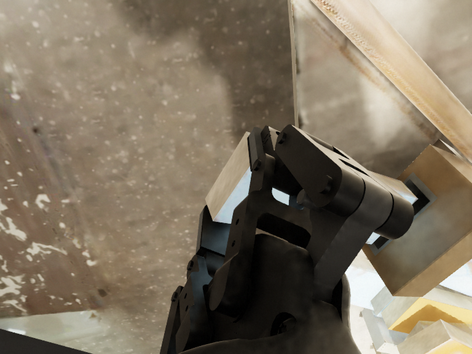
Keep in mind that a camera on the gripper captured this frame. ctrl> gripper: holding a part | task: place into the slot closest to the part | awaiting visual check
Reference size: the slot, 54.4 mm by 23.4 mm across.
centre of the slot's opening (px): x=393, y=214
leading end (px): x=386, y=213
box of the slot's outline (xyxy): [362, 178, 430, 249]
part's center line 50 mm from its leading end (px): x=343, y=203
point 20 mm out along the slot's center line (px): x=377, y=211
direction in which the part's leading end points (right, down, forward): [0.82, 0.19, 0.55]
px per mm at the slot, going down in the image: 1.3
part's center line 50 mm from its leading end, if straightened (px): x=342, y=203
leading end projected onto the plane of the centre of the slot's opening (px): x=388, y=213

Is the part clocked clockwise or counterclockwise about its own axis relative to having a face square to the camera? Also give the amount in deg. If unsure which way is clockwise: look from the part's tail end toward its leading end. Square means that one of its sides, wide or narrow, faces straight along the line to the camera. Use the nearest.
clockwise, 35 deg

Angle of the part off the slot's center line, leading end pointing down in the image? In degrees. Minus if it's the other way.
0

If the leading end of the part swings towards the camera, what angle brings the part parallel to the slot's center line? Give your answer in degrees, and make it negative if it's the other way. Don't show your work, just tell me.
+1

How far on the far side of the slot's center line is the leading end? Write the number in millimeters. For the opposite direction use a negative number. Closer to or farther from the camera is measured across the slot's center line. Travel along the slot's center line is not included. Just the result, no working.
+4

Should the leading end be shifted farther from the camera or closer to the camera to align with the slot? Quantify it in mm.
closer, 4 mm

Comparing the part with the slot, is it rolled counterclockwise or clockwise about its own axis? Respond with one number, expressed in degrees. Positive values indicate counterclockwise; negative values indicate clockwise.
+1
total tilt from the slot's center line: 1 deg
